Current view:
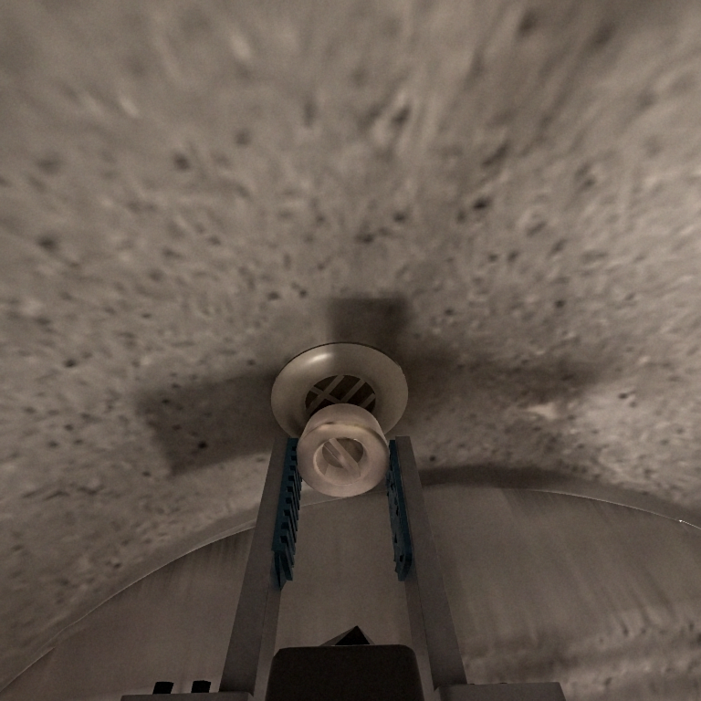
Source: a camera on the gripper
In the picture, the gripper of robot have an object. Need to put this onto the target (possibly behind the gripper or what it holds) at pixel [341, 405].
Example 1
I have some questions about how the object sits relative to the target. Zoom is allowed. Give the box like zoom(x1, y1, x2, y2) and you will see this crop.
zoom(210, 300, 430, 520)
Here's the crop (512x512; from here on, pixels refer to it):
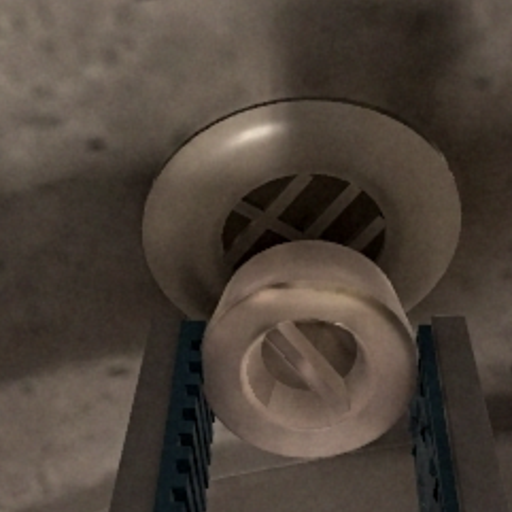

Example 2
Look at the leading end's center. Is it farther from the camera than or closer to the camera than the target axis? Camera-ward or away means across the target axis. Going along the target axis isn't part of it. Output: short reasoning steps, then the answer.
Leading end at (309, 315), target at (305, 244)
Gap along the axis ≈ 7.1 mm
Pushed straight on, it lands at (306, 287)
Its miss has a component of 42.6 px farther from the camera
Scale that way ≈ 4.06 px/mm
Offset = 42.6 / 4.06 = 10.5 mm
So: farther

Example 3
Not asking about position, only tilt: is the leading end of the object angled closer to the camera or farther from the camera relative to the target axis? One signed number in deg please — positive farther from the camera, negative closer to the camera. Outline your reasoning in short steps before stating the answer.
If it were straight, the object would be seen about 46° from end-on
It's seen about 35° from end-on
Its back end leans 46 - 35 = 11° closer to the camera, so its leading end points farther from the camera
So: 11

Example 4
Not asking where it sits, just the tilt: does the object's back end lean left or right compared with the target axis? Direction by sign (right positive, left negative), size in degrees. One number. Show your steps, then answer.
Leading end at (309, 315)
10 mm back along its center line: (309, 350)
If it were straight, that would be at (313, 359)
The difference has a component of 3.6 px left
At about 5.94 px/mm, that's 3.6 / 5.94 = 0.6 mm
Its back end leans asin(0.6 / 10) = 3° that way, so its leading end points right
So: -3
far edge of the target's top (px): (315, 347)
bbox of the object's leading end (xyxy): [219, 236, 398, 387]
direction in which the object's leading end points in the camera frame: [-0.02, -0.36, 0.93]
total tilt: 12°
